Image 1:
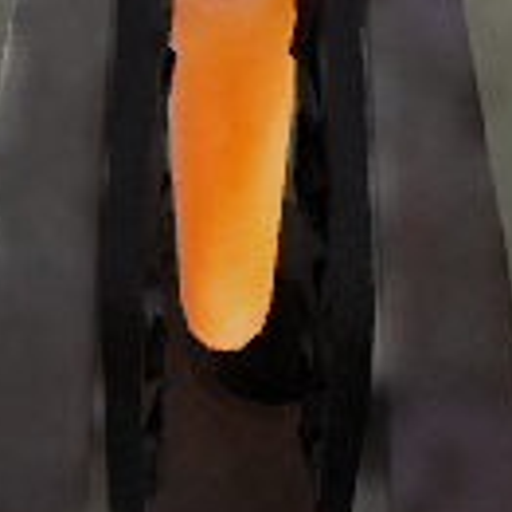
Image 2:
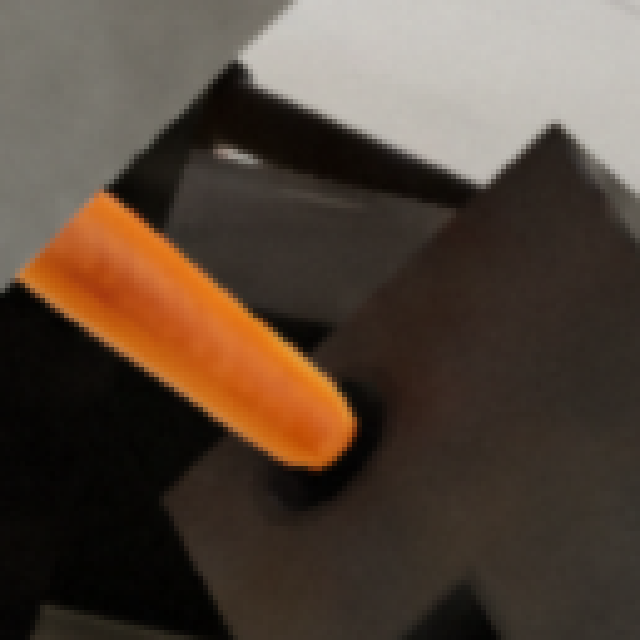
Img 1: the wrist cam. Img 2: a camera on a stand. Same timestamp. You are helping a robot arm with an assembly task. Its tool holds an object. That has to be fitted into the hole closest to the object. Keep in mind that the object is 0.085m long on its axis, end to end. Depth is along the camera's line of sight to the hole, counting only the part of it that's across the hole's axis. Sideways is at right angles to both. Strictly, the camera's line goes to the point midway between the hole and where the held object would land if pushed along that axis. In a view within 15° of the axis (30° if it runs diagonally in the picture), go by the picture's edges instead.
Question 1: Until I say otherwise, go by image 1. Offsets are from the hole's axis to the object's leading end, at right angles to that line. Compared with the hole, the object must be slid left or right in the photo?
Right
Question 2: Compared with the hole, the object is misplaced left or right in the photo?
Left
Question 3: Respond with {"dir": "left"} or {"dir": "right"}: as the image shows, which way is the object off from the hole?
{"dir": "left"}
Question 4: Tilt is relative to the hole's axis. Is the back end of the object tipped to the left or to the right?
right
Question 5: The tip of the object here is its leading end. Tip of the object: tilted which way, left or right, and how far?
4° to the left
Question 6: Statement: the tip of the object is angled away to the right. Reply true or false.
false
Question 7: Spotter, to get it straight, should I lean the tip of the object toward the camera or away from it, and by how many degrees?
Away from the camera, 2°
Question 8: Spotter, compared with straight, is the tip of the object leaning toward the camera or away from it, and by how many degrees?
Toward the camera, 2°
